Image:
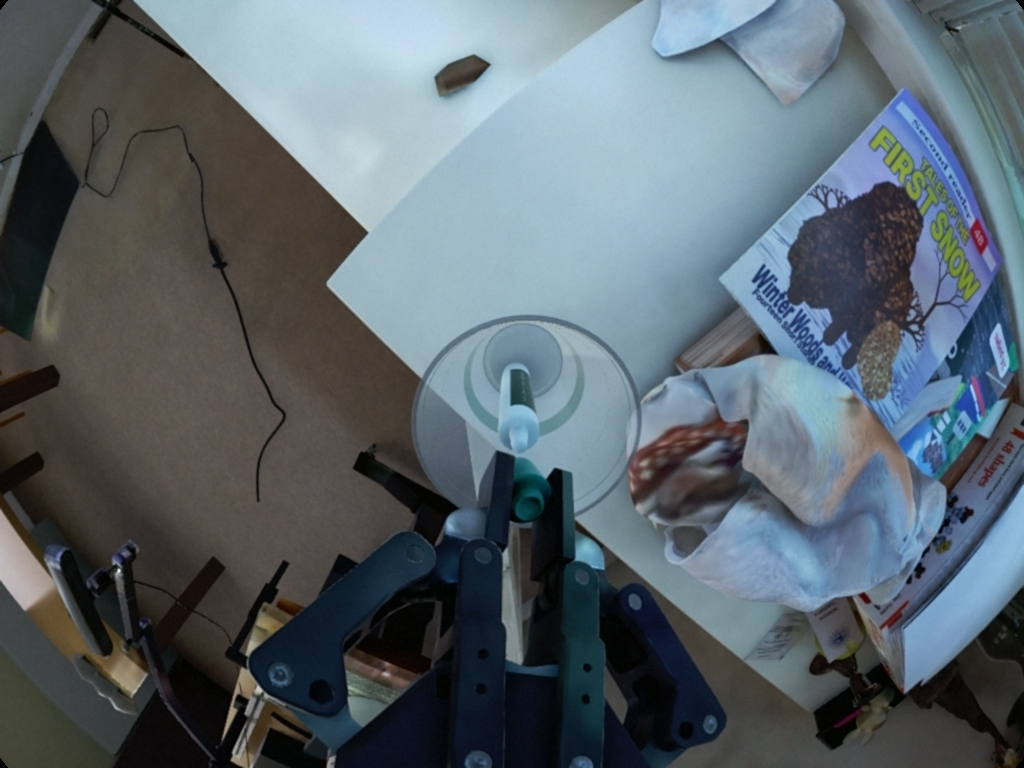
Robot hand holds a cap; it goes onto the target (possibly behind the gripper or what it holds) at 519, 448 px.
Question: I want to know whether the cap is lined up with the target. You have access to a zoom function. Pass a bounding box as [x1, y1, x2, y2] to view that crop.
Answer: [450, 420, 570, 540]
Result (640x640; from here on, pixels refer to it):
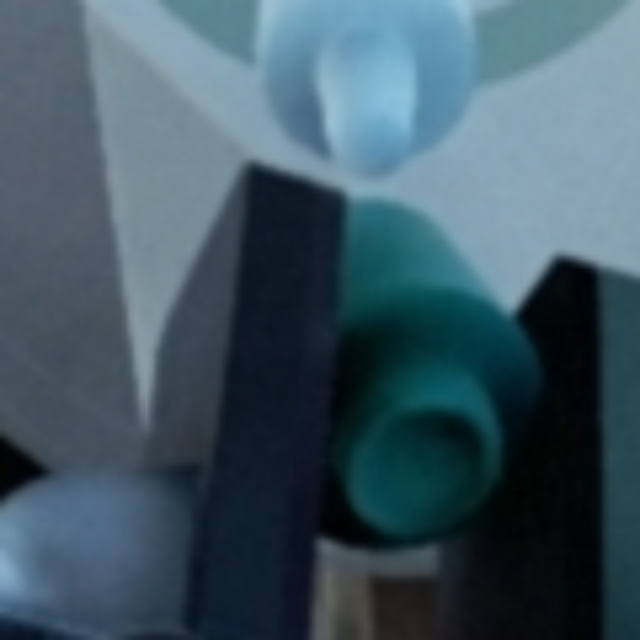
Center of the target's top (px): [370, 153]
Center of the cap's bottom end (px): [348, 309]
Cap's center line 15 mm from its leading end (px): [387, 390]
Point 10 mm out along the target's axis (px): [371, 214]
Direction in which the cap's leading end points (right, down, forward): [-0.17, -0.16, 0.97]
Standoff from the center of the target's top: 7.9 mm
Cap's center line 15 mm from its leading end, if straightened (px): [348, 417]
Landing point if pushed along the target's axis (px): [348, 258]

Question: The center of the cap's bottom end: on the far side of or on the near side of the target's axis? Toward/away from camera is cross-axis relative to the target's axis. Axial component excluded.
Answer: Far side

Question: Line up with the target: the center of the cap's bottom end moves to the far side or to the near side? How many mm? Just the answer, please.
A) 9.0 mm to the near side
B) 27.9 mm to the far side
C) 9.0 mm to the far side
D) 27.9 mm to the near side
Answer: A

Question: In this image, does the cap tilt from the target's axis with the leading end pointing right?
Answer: No

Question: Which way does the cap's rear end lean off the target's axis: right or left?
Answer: Right

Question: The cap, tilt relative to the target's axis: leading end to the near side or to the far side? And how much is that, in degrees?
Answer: 7.7° to the far side

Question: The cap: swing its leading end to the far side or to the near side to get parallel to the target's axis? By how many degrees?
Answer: 7.7° to the near side
